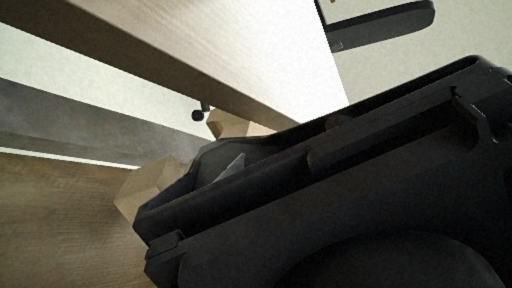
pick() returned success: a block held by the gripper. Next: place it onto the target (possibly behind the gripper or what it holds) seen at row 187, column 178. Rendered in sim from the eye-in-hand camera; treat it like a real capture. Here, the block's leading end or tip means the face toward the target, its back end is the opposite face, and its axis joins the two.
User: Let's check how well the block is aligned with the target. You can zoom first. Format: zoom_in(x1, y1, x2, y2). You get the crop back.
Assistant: zoom_in(70, 60, 280, 270)
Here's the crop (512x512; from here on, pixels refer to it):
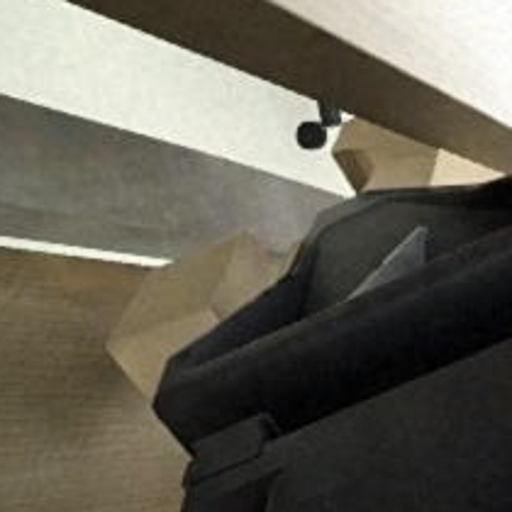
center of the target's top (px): [263, 311]
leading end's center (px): [347, 252]
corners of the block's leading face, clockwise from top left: [343, 121], [404, 221], [352, 408], [269, 293]
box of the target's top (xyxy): [208, 226, 310, 401]
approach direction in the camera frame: [-0.88, 0.33, 0.34]
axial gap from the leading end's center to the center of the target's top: 33.3 mm
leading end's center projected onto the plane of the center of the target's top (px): [215, 301]

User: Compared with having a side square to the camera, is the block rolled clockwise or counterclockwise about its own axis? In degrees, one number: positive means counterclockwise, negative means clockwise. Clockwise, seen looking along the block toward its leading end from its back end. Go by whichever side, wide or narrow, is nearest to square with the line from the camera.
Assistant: 29

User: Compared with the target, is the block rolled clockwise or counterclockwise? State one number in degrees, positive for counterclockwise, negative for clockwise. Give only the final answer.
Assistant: 0

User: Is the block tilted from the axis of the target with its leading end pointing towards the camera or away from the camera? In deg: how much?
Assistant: 0°

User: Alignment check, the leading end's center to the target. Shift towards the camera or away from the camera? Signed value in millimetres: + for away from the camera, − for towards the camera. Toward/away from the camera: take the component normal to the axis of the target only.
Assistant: 17.0
